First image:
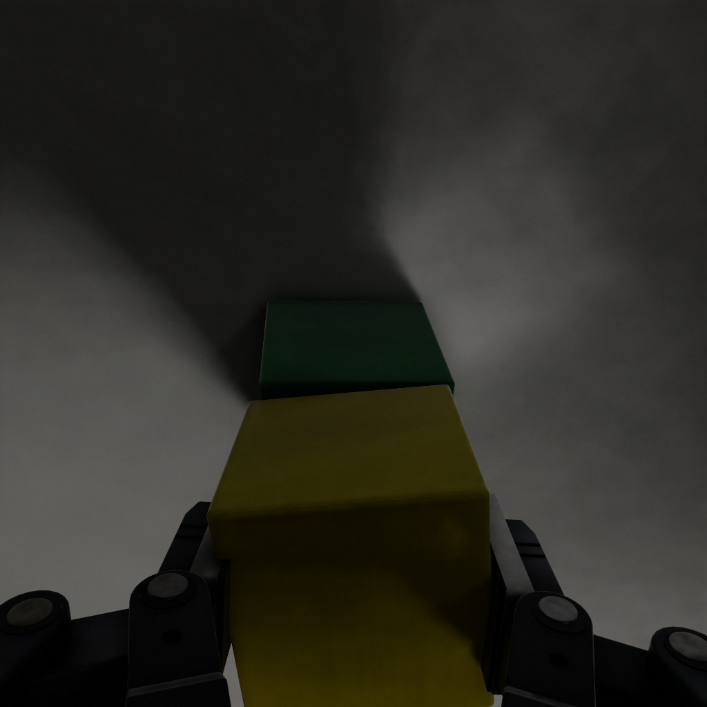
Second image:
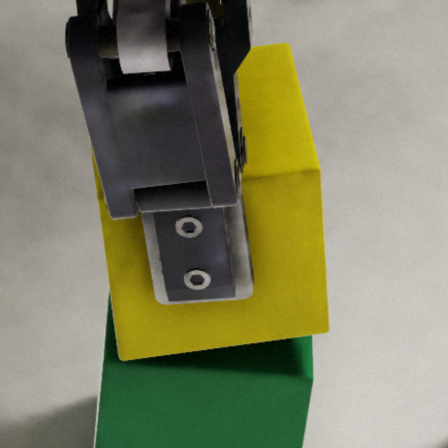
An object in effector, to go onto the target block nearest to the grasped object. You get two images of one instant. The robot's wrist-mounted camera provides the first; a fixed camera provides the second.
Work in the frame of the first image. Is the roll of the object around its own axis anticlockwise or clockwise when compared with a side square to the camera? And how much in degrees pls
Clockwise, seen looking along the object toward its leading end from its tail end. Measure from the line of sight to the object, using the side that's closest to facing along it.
5° anticlockwise
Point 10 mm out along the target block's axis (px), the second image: (214, 272)
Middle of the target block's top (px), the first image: (354, 461)
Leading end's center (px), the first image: (357, 479)
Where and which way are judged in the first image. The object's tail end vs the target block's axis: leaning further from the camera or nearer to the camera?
Nearer
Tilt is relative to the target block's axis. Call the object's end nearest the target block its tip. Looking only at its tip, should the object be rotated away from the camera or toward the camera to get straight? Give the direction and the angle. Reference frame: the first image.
Toward the camera, 11°
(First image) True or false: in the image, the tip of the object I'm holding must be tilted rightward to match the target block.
False
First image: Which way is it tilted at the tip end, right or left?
right
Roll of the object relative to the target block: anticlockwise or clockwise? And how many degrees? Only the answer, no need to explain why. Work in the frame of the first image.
8° anticlockwise
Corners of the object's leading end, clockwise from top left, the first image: (248, 399), (449, 382), (456, 551), (275, 565)
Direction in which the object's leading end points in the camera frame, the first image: [0.00, -0.33, 0.94]
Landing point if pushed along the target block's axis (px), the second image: (209, 305)
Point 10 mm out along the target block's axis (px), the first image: (357, 486)
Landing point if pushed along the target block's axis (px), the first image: (355, 460)
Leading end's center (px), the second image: (212, 280)
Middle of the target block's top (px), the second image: (210, 306)
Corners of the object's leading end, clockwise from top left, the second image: (101, 229), (300, 203), (330, 334), (119, 363)
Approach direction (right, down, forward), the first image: [-0.08, -0.49, 0.87]
